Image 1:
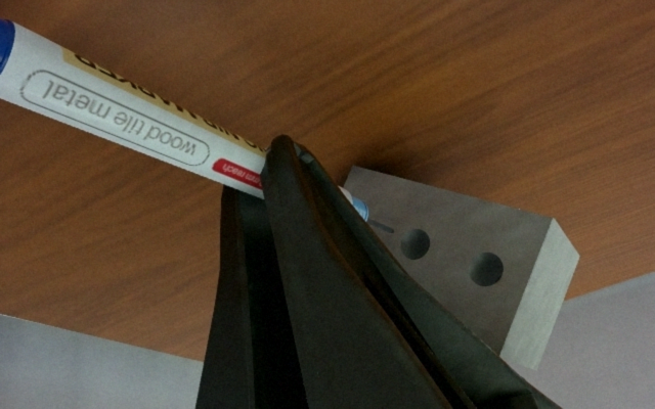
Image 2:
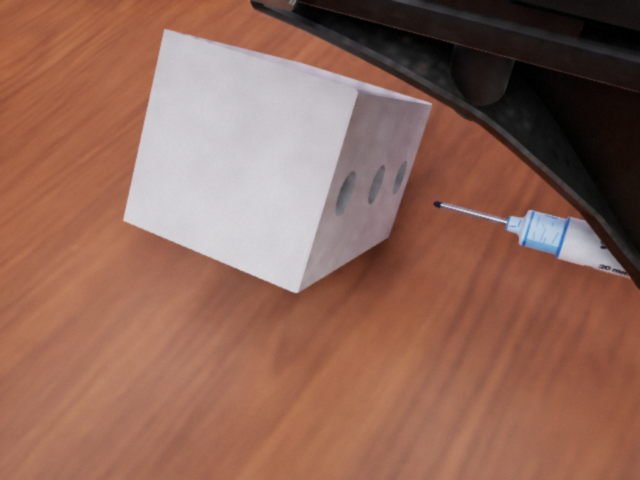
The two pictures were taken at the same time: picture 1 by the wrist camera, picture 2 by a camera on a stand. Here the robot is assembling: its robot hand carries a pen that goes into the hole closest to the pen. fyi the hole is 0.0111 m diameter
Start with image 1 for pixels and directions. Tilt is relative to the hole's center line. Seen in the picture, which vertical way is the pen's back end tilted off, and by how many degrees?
Down, 4.3°
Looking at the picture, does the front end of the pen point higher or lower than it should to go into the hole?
higher
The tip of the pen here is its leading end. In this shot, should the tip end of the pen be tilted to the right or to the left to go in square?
It should be tilted to the left.
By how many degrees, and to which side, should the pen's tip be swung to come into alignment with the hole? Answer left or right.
1.9 degrees, left
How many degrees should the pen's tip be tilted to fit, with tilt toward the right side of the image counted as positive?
-1.9°
